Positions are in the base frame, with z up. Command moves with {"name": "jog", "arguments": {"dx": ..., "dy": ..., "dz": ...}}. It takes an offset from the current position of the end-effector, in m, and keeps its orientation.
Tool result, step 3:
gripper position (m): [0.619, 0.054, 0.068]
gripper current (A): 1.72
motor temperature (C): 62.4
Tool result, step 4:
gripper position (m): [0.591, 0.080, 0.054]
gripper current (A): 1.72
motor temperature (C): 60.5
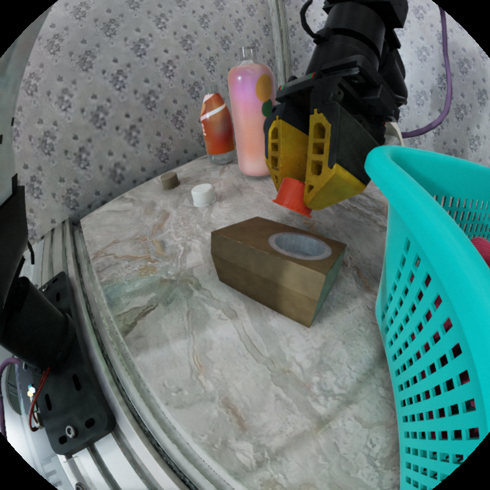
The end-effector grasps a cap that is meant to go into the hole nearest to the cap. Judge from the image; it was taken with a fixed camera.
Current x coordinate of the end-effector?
0.591
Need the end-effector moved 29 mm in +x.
{"name": "jog", "arguments": {"dx": 0.029, "dy": 0.000, "dz": 0.000}}
